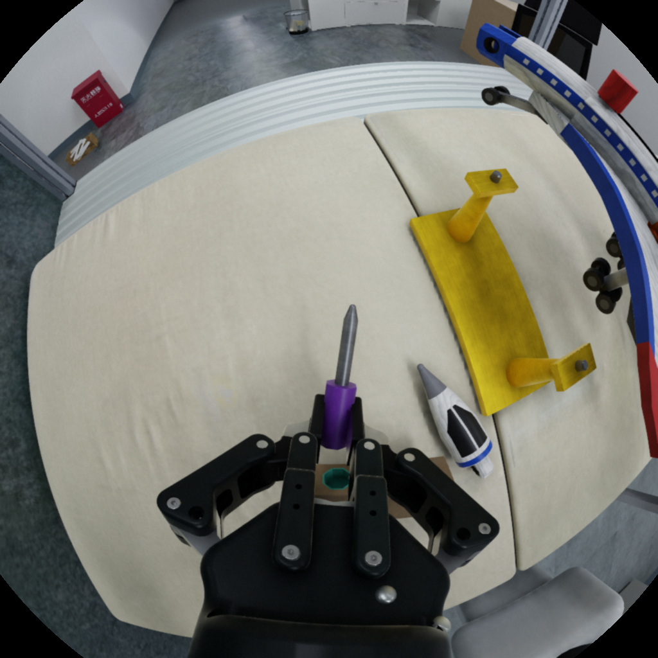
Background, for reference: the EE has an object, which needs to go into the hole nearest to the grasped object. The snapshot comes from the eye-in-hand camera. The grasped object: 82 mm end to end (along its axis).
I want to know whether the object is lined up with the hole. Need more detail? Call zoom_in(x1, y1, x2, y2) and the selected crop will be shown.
zoom_in(200, 360, 430, 590)
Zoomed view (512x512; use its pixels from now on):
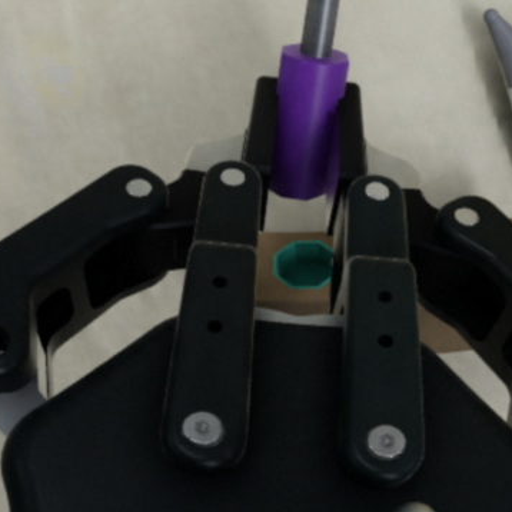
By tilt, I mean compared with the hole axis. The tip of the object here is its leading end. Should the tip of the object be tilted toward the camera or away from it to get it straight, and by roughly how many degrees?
Away from the camera, 14°
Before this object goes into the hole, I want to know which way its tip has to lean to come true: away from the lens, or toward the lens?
Away from the lens
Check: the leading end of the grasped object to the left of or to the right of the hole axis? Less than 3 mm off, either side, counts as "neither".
neither
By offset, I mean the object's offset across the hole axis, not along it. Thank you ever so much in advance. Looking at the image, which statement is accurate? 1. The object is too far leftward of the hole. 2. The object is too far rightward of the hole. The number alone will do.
1
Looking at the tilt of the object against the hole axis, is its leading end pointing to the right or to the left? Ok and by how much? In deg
left, 11°
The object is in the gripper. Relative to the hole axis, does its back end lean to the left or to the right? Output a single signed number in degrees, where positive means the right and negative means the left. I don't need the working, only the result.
11
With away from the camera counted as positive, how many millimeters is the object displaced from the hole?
-2 mm
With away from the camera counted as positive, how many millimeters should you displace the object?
2 mm
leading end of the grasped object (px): (294, 184)
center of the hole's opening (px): (306, 264)
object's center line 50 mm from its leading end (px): (322, 6)
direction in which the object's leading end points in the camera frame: [-0.13, 0.99, 0.09]
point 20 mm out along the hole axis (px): (303, 220)
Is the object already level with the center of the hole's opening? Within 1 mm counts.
no
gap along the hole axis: 37 mm
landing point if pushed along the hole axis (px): (299, 270)
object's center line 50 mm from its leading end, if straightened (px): (285, 22)
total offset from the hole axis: 3 mm
